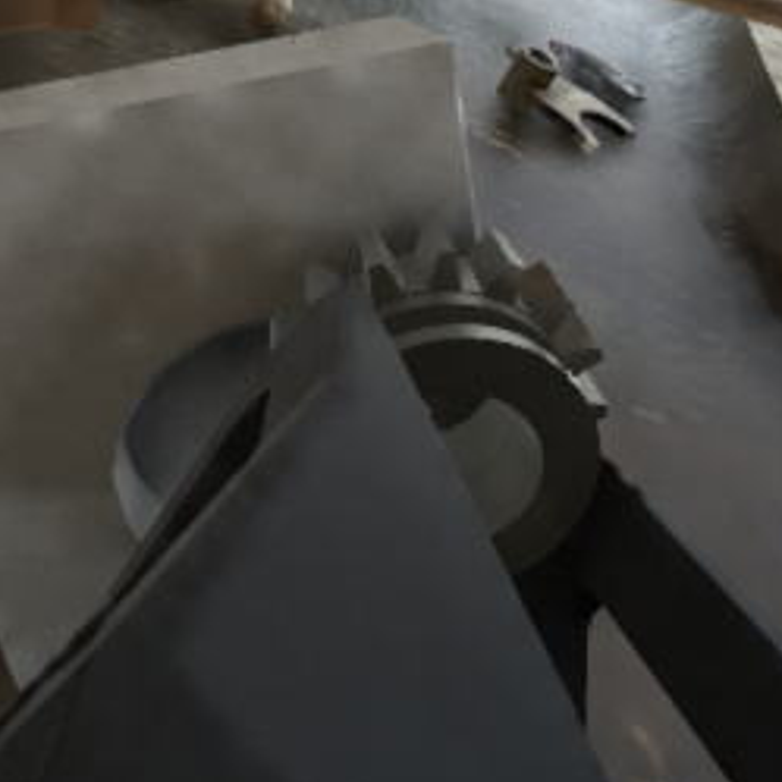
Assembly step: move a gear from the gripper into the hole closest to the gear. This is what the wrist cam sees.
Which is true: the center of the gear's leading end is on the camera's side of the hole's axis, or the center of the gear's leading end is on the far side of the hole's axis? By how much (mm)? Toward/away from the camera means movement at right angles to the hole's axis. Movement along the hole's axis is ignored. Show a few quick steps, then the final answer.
Leading end at [423, 371], hole at [279, 464]
Gap along the axis ≈ 2.3 mm
Pushed straight in, it lands at [419, 363]
Its miss has a component of 48.9 px towards the camera
Scale that way ≈ 7.08 px/mm
Offset = 48.9 / 7.08 = 6.9 mm
So: 6.9 mm to the camera's side
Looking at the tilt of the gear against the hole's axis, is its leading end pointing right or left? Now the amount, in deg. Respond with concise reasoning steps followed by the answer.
Leading end at [423, 371]
10 mm back along its center line: [436, 412]
If it were straight, that would be at [444, 409]
The difference has a component of 8.5 px left
At about 8.93 px/mm, that's 8.5 / 8.93 = 1.0 mm
Its rear end leans asin(1.0 / 10) = 6° that way, so its leading end points right
So: 6° right
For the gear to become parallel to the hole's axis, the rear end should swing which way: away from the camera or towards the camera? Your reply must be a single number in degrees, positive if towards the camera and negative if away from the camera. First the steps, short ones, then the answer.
If it were straight, the gear would be seen about 29° from end-on
It's seen about 29° from end-on
Its rear end leans 29 - 29 = 0°
So: 0
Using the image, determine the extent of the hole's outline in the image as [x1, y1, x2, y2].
[116, 319, 433, 595]
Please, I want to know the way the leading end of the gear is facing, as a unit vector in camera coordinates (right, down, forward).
[-0.12, -0.39, 0.91]
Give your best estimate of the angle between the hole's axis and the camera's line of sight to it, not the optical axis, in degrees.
31
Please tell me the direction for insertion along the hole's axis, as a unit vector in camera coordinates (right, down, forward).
[-0.20, -0.36, 0.91]
